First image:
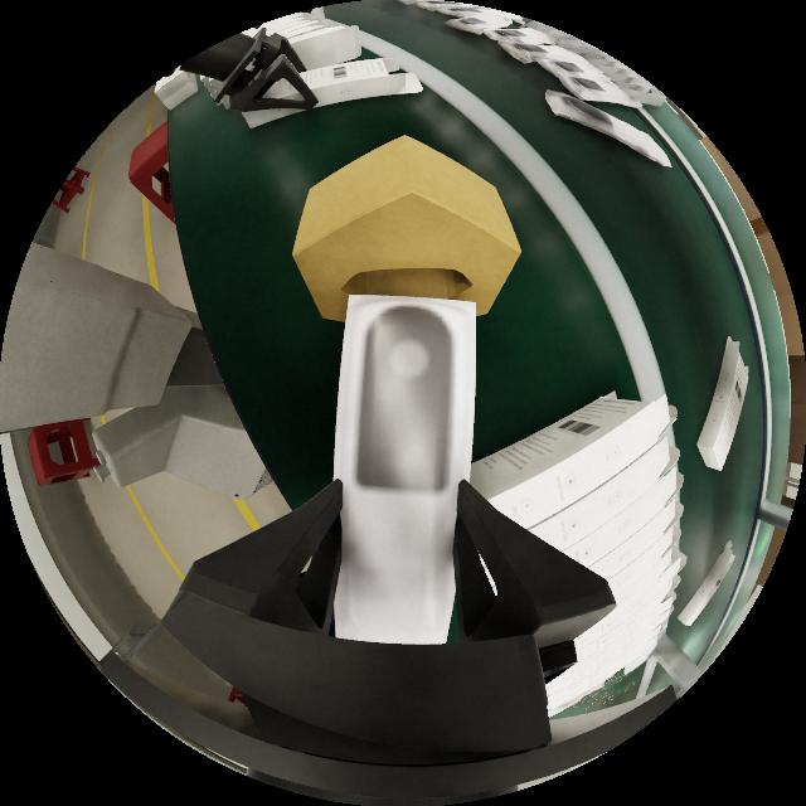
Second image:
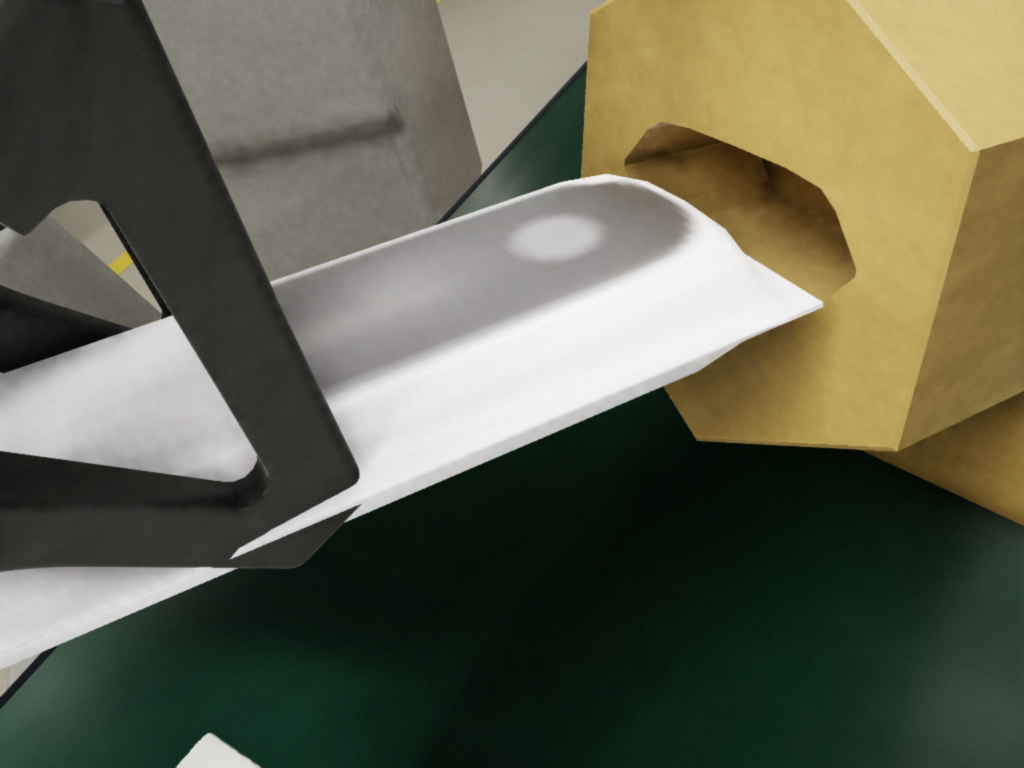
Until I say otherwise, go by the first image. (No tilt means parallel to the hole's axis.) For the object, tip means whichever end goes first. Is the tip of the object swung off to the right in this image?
Yes.
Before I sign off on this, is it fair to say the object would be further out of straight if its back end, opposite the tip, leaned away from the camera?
Yes
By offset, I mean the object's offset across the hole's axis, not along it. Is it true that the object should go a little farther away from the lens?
No
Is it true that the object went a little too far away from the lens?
Yes
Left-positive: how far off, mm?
-1.8 mm
